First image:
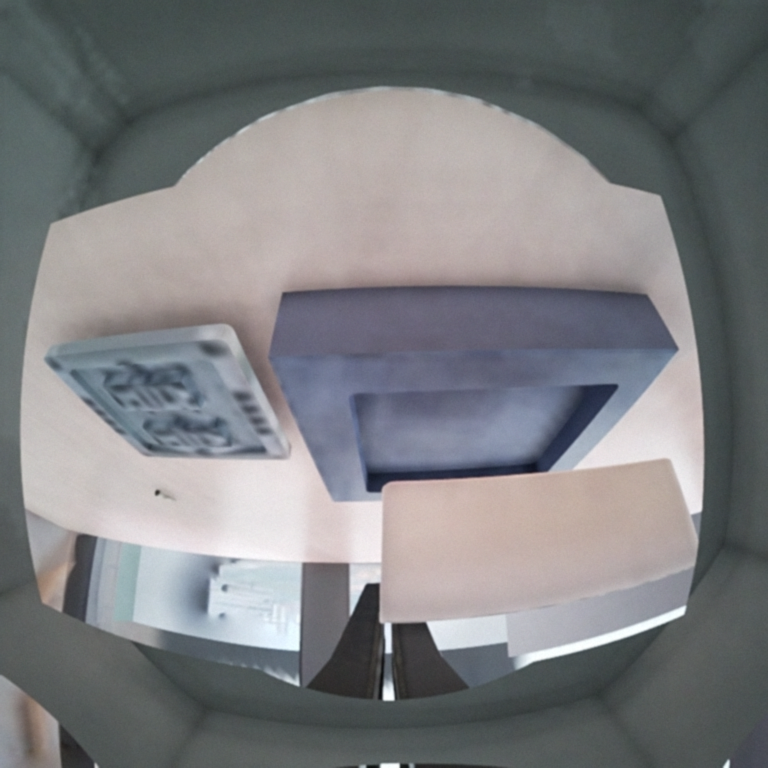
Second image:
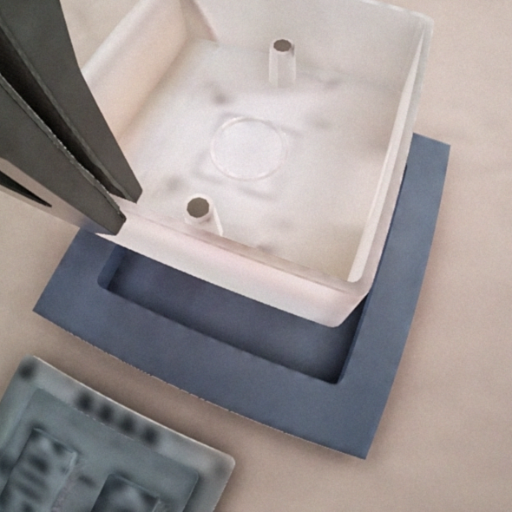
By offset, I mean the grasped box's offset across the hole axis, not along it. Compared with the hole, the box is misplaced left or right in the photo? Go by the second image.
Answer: Left
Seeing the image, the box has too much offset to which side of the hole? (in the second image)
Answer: The left
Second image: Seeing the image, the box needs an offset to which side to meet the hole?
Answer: The right
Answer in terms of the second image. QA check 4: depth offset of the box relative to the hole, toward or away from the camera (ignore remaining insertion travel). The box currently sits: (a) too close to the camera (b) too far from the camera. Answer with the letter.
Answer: b
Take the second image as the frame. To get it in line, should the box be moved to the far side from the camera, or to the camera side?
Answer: To the camera side, 9.6 mm.
